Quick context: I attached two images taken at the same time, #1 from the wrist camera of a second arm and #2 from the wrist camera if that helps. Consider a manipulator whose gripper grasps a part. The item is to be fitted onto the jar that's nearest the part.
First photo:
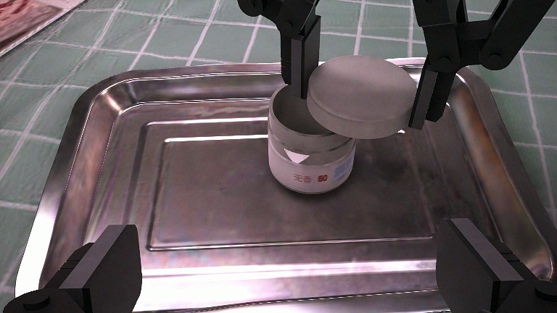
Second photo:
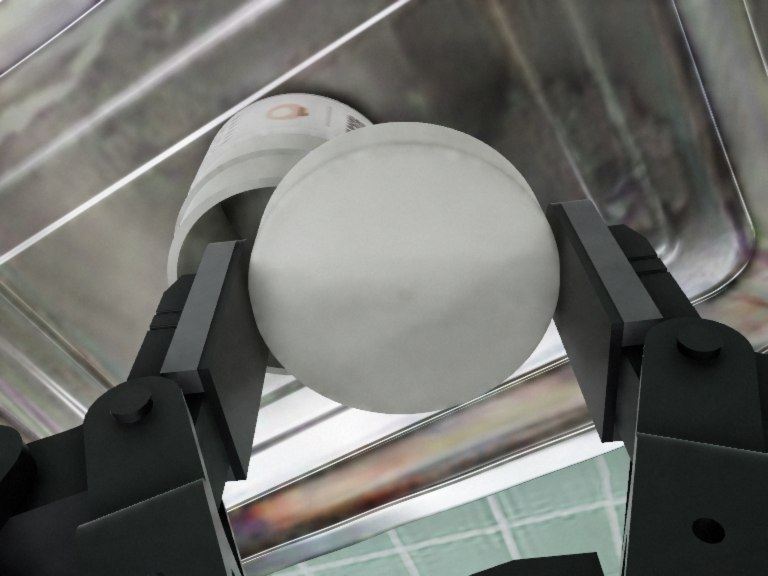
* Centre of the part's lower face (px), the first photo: (359, 103)
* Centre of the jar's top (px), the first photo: (313, 105)
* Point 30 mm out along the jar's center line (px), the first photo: (315, 58)
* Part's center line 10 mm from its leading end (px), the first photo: (362, 87)
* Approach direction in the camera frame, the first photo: [0.01, 0.67, 0.74]
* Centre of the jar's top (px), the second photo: (287, 285)
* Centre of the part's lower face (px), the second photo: (402, 263)
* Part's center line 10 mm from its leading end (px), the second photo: (404, 291)
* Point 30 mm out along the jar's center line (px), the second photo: (269, 389)
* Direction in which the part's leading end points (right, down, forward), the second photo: [-0.02, -0.50, 0.87]
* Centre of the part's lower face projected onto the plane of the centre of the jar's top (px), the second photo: (400, 250)
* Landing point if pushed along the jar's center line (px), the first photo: (358, 110)

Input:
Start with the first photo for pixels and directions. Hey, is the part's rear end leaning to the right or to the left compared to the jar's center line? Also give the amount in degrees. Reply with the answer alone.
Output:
1 deg right

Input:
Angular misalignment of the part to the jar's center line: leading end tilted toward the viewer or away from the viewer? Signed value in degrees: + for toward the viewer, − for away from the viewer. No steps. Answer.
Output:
3

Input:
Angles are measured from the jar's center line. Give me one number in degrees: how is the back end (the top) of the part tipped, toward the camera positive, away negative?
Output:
-3°

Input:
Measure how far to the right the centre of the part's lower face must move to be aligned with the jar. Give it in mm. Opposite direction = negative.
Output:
-23.3

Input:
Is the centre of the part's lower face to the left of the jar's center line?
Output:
No

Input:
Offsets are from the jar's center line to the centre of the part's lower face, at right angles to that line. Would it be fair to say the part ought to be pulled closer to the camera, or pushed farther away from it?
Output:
pushed

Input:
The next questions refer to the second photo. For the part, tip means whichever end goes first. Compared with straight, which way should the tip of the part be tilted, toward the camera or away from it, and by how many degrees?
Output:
Toward the camera, 3°

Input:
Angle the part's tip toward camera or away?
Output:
toward
